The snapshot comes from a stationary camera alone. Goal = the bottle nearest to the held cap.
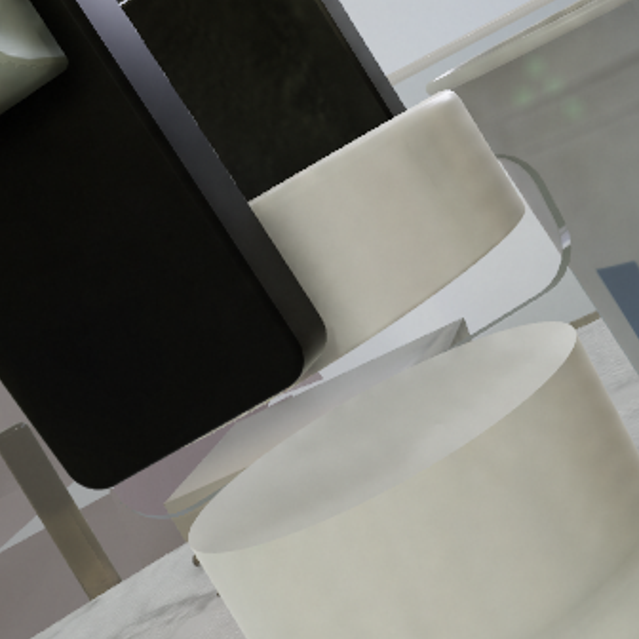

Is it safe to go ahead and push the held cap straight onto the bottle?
No. Swing the held cap's rear end 2° right, pivoting on its bottom. Shift the held cap 1.7 mm right and 1.8 mm to the near side. Then guide it straight on.
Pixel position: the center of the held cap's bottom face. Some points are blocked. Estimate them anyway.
x=312, y=338
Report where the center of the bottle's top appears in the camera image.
x=382, y=426
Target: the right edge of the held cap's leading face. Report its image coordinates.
x=524, y=209
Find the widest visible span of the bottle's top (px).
438
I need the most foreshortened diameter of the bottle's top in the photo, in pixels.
96
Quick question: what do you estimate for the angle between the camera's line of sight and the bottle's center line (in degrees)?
77
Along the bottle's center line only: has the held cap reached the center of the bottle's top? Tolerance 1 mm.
No
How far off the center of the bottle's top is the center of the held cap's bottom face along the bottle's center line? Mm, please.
10.3 mm
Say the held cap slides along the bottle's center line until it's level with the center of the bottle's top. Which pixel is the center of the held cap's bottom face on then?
x=365, y=431
